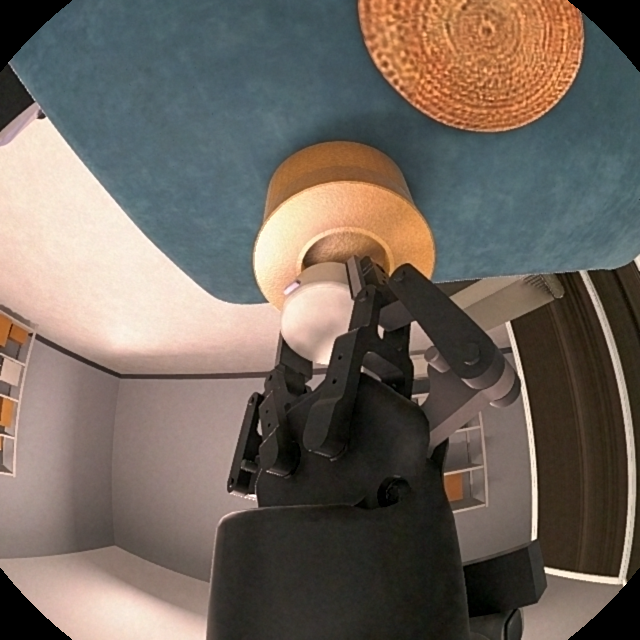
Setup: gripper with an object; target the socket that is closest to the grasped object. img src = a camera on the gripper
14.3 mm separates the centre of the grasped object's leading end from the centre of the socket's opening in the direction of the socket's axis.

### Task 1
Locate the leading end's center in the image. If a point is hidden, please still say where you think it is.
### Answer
(332, 303)
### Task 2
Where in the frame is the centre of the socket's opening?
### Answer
(345, 270)
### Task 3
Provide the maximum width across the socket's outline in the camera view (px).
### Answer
89 px
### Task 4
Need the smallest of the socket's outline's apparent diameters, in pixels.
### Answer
72 px
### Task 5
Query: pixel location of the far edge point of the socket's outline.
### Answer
(347, 303)
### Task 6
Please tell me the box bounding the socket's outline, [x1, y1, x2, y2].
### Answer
[300, 231, 390, 303]
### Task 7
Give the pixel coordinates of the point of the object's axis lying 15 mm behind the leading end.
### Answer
(330, 316)
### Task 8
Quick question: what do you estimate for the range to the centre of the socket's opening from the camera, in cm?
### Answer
17.3 cm
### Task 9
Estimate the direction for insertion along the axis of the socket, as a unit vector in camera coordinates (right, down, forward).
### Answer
[0.00, -0.72, 0.69]
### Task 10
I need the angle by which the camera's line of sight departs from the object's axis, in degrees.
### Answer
31 degrees
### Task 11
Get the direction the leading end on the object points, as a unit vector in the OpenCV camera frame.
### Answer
[0.12, -0.56, 0.82]
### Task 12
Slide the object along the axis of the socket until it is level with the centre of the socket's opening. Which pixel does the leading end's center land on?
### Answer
(331, 288)
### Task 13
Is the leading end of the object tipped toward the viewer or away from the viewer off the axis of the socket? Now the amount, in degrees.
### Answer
away, 12 degrees
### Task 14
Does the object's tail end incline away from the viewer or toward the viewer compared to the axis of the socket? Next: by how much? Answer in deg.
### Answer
toward, 12 degrees
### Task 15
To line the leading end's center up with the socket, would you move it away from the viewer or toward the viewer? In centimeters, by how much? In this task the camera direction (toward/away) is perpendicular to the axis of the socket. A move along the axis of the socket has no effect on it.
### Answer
toward, 1.31 cm
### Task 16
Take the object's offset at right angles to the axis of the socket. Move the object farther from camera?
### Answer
No
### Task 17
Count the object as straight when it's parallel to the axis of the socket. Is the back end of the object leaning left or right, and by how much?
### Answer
Left, 5°
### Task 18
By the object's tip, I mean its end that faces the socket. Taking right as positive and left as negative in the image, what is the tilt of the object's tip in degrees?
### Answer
5°
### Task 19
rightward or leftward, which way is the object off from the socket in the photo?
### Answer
leftward
